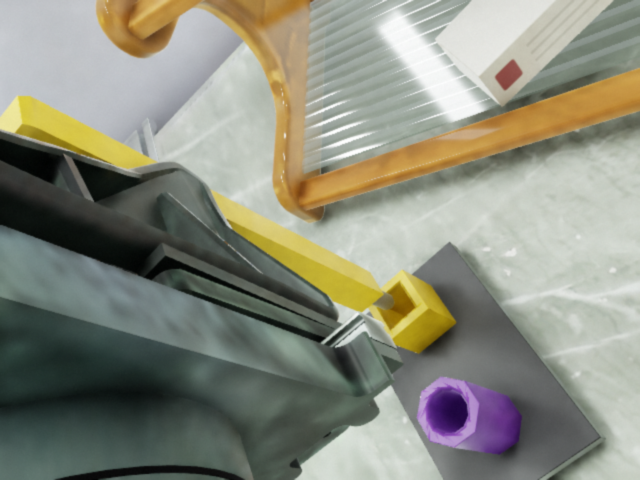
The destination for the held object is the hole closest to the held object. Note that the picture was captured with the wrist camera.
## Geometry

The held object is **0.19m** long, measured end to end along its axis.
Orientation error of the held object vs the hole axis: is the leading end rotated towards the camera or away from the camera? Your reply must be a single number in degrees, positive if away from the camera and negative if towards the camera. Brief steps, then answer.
If it were straight, the held object would be seen about 35° from end-on
It's seen about 32° from end-on
Its tail end leans 35 - 32 = 3° towards the camera, so its leading end points away from the camera
Final answer: 3
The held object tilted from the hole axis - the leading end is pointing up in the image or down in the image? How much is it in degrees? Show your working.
Leading end at [389, 303]
50 mm back along its center line: [331, 276]
If it were straight, that would be at [328, 274]
The difference has a component of 0.5 px down in the image
At about 2.36 px/mm, that's 0.5 / 2.36 = 0.2 mm
Its tail end leans asin(0.2 / 50) = 0° that way
Final answer: 0 degrees
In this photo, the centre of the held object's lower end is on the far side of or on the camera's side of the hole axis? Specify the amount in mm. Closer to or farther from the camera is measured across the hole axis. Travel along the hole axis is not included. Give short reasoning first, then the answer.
Leading end at [389, 303], hole at [395, 305]
Gap along the axis ≈ 1.2 mm
Pushed straight in, it lands at [390, 303]
Its miss has a component of 4.4 px away from the camera
Scale that way ≈ 1.71 px/mm
Offset = 4.4 / 1.71 = 2.6 mm
Final answer: Far side, 2.6 mm
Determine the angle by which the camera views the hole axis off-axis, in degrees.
34 degrees
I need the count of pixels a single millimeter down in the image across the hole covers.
2.1
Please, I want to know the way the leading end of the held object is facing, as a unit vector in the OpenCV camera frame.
[0.58, 0.31, 0.75]
